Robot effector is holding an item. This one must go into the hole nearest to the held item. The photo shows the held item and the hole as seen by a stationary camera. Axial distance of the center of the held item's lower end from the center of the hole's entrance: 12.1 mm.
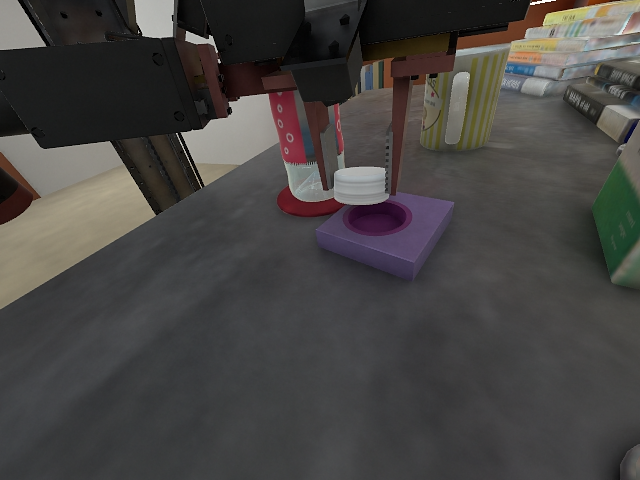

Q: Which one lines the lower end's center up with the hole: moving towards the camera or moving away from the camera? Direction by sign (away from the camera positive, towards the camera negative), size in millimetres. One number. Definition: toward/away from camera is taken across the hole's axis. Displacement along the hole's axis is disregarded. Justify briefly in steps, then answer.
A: Lower end at (361, 197), hole at (376, 215)
Gap along the axis ≈ 12.1 mm
Pushed straight in, it lands at (361, 211)
Its miss has a component of 5.3 px away from the camera
Scale that way ≈ 0.7 px/mm
Offset = 5.3 / 0.7 = 7.6 mm
Answer: -7.6

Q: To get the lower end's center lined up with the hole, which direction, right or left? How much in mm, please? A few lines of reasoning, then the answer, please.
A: Lower end at (361, 197), hole at (376, 215)
Gap along the axis ≈ 12.1 mm
Pushed straight in, it lands at (361, 211)
Its miss has a component of 14.3 px left
Scale that way ≈ 1.35 px/mm
Offset = 14.3 / 1.35 = 10.6 mm
Answer: Right, 10.6 mm

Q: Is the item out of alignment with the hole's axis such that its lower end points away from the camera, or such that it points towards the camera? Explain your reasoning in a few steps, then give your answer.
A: Lower end at (361, 197)
10 mm back along its center line: (361, 183)
If it were straight, that would be at (360, 184)
The difference has a component of 1.3 px away from the camera
At about 0.61 px/mm, that's 1.3 / 0.61 = 2.1 mm
Its back end leans asin(2.1 / 10) = 12° that way, so its lower end points towards the camera
Answer: Towards

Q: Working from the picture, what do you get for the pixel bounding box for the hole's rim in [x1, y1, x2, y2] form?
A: [347, 201, 406, 232]

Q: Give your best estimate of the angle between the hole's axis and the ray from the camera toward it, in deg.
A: 58°

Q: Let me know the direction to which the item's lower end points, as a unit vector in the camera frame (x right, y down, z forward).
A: [0.06, 0.91, 0.42]

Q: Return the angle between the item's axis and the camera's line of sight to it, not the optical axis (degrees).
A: 74°

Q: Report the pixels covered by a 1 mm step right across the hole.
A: 1.4
